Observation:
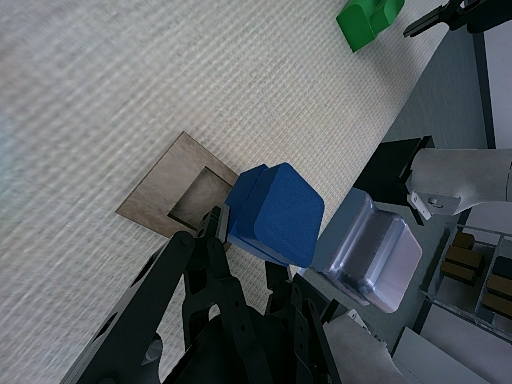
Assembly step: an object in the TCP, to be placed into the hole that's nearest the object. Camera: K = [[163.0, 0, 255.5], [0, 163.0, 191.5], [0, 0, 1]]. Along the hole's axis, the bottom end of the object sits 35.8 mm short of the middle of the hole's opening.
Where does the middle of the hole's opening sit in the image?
(212, 206)

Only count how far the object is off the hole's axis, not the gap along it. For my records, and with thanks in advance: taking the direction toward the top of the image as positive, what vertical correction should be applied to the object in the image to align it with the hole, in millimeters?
+5.9 mm

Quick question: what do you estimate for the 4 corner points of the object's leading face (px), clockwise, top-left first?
(240, 173), (280, 206), (260, 259), (208, 230)

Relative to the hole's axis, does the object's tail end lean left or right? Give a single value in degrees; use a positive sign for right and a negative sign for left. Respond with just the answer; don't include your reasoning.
11

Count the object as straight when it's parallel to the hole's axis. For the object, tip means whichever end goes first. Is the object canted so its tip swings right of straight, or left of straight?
Left

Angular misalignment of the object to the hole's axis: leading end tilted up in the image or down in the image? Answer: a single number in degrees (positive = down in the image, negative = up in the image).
14

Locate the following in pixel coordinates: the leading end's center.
(250, 216)

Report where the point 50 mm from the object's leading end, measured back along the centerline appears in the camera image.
(288, 215)

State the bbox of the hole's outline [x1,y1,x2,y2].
[166, 165, 248, 243]
